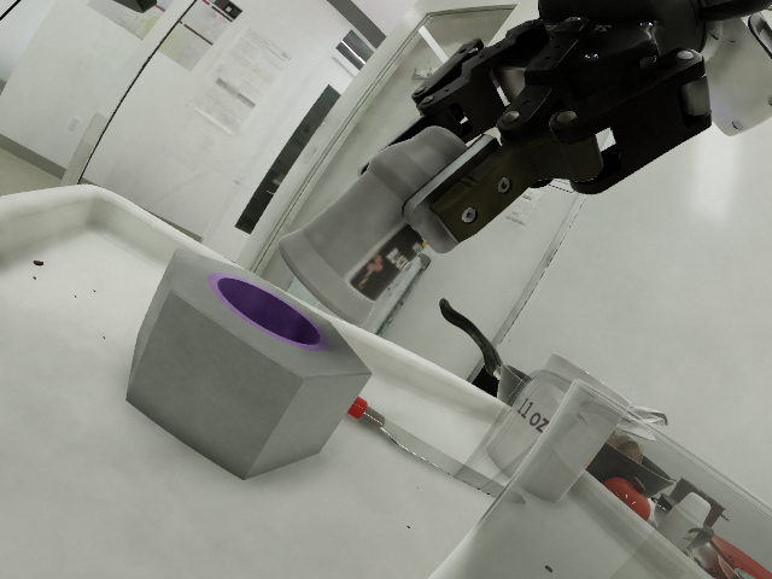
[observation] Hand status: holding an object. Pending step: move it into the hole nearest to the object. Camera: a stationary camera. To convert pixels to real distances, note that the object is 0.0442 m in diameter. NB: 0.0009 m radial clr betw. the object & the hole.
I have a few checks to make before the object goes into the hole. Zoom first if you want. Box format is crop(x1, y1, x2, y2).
crop(120, 0, 600, 480)
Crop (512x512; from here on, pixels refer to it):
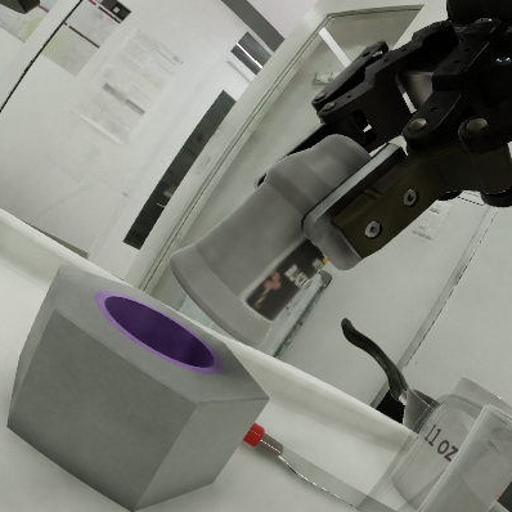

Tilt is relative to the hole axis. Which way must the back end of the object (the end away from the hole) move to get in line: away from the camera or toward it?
Away from the camera

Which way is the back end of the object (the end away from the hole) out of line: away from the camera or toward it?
Toward it

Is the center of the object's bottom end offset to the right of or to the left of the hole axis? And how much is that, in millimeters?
11 mm right

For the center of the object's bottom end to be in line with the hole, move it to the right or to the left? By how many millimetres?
11 mm left

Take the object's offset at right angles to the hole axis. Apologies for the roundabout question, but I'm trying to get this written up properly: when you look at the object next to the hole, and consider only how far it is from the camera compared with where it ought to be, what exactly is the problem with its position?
It's too close to the camera

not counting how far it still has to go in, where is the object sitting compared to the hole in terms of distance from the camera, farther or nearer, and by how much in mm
nearer, 3 mm
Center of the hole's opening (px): (160, 330)
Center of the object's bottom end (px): (214, 301)
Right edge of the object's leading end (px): (259, 344)
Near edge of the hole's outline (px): (148, 346)
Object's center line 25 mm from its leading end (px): (266, 250)

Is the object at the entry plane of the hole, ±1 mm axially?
No
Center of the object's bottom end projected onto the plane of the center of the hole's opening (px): (186, 348)
